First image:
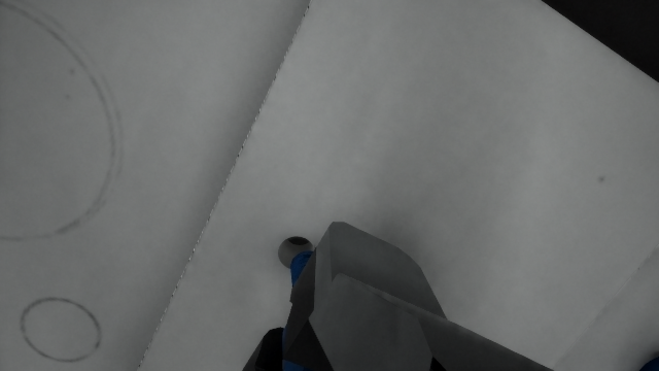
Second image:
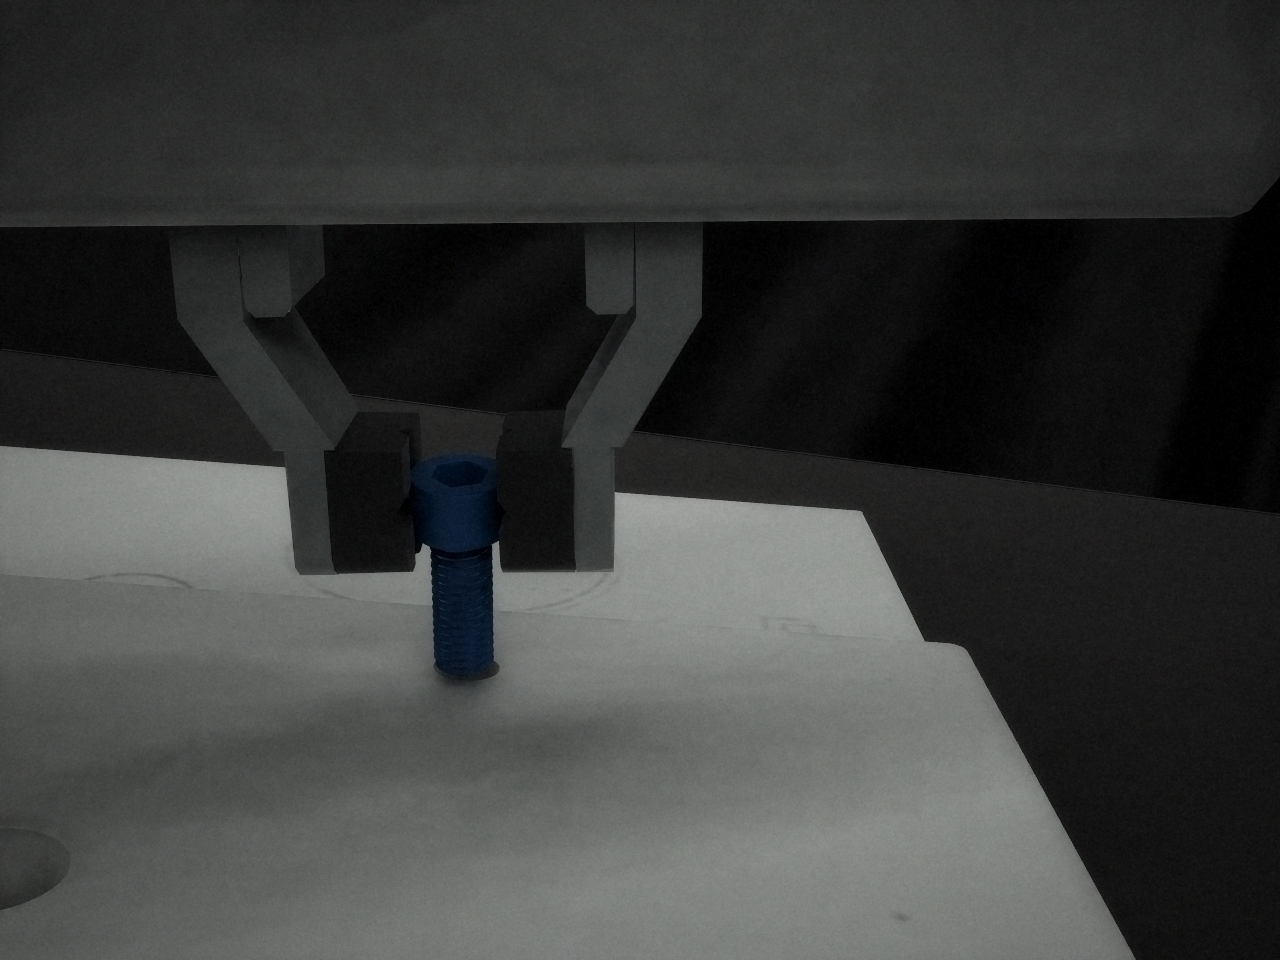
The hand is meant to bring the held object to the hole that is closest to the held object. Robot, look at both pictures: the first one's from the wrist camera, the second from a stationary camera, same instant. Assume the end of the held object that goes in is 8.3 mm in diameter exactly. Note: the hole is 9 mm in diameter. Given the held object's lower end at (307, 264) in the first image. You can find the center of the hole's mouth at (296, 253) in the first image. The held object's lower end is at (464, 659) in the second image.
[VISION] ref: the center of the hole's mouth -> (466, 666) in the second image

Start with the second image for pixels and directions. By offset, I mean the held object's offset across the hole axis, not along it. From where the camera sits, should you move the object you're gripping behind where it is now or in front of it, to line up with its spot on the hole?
Behind

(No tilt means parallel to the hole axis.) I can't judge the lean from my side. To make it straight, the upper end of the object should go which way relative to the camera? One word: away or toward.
away

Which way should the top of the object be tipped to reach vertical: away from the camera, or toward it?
away

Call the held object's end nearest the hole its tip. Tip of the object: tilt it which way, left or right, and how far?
4° to the left

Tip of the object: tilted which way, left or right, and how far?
4° to the right

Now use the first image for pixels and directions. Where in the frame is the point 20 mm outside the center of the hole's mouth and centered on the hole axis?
(289, 303)

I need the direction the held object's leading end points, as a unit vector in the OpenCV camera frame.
[-0.16, -0.38, 0.91]

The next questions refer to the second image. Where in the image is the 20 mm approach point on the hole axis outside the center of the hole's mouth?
(473, 531)

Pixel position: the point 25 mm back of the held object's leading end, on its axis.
(458, 497)

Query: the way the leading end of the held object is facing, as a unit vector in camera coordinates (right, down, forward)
[-0.02, 0.90, 0.44]

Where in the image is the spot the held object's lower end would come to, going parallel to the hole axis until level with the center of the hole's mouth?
(463, 675)

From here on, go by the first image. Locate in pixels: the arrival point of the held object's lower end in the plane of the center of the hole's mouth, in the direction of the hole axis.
(307, 259)

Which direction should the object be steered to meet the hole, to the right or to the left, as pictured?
It should be steered to the left.

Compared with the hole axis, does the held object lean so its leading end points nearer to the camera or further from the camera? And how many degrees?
nearer, 7°

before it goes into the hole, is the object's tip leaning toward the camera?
yes
